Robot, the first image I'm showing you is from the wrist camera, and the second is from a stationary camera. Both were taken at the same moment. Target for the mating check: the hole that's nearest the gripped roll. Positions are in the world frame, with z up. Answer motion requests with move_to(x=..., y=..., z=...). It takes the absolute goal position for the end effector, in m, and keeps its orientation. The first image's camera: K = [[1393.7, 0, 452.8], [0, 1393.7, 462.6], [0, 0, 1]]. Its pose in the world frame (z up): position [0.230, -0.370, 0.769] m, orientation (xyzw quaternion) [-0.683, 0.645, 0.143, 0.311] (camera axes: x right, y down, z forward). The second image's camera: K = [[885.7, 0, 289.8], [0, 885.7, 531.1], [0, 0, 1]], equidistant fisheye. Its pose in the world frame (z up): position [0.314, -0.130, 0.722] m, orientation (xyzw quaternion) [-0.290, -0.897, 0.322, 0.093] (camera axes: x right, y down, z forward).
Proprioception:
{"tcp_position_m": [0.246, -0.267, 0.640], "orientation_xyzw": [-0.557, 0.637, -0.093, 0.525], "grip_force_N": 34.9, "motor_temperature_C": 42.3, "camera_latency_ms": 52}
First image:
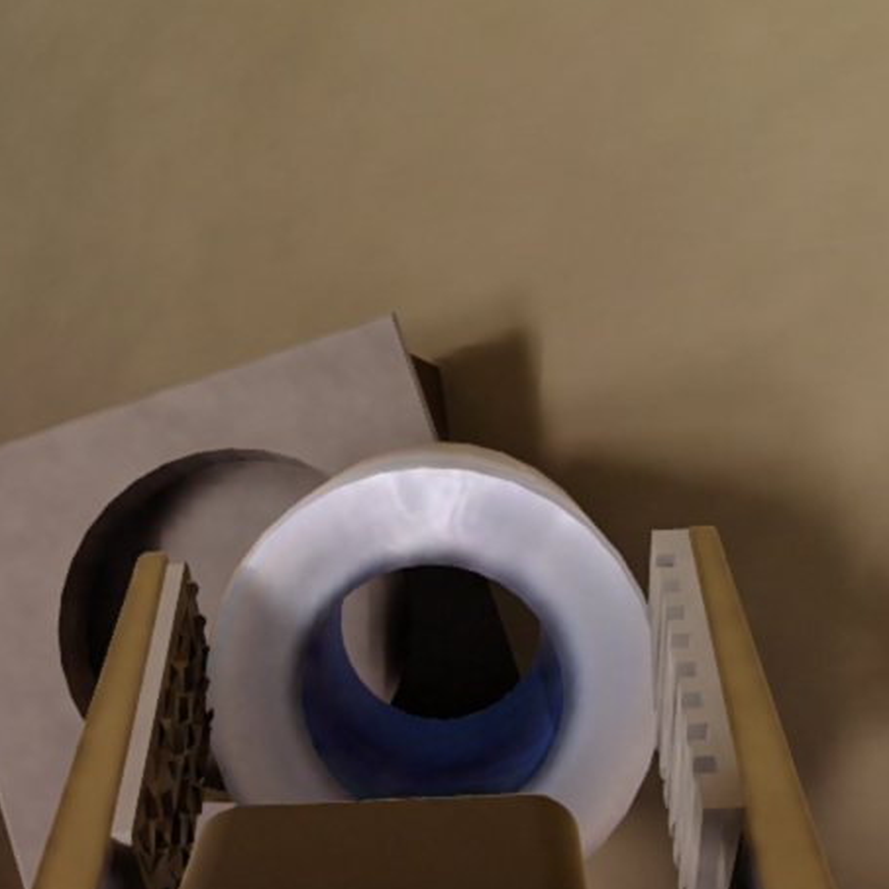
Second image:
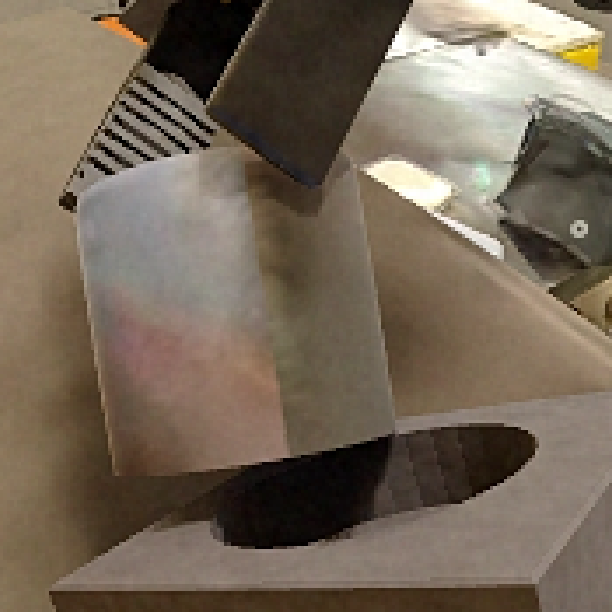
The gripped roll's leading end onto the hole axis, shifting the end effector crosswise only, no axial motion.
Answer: move_to(x=0.241, y=-0.240, z=0.659)
